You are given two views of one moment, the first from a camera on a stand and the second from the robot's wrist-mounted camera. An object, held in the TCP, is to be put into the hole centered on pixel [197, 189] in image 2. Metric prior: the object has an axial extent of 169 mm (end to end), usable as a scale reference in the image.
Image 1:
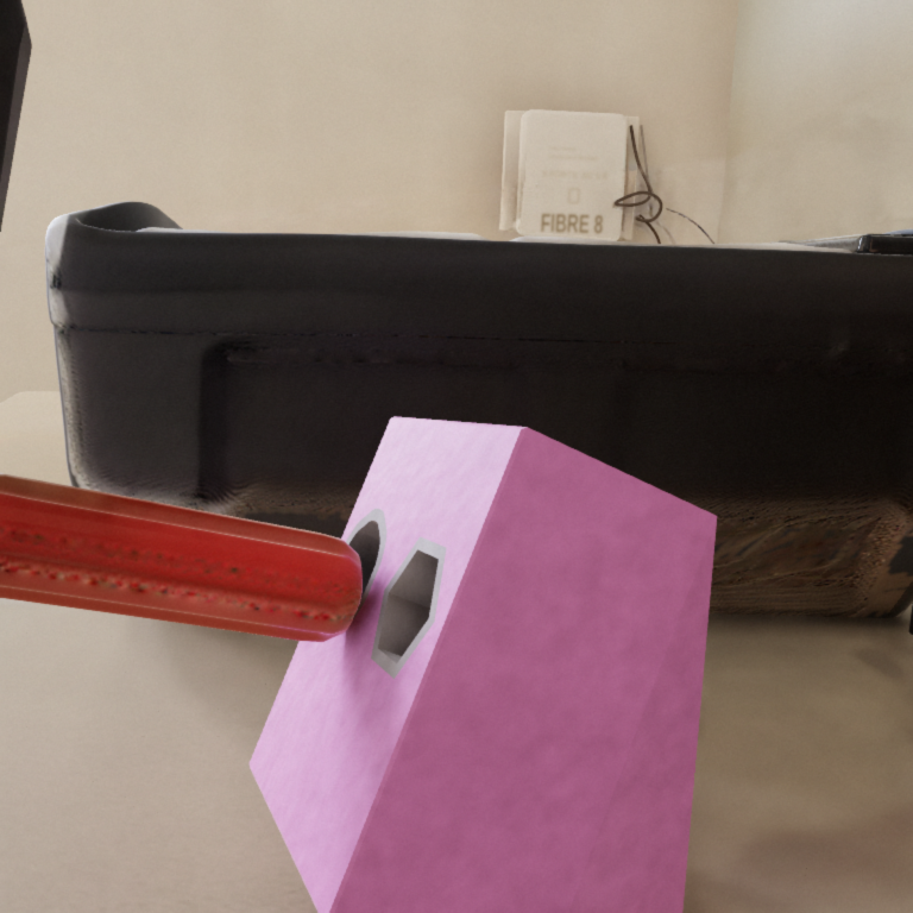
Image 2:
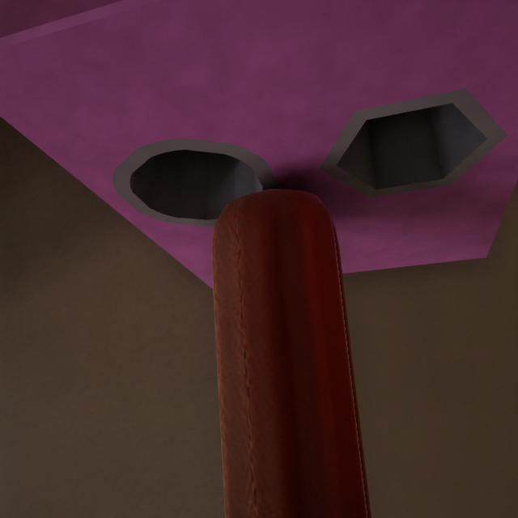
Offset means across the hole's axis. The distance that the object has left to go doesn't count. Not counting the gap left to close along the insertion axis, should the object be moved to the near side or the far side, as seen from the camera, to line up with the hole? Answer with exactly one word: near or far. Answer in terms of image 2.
far
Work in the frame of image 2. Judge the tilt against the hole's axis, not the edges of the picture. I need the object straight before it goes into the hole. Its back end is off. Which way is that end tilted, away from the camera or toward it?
Away from the camera.
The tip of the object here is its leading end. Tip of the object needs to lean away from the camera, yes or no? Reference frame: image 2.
Yes
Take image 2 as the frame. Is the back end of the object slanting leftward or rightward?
It slants rightward.
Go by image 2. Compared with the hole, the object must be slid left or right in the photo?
Left
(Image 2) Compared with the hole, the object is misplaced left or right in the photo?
Right
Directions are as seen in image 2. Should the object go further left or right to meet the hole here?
left
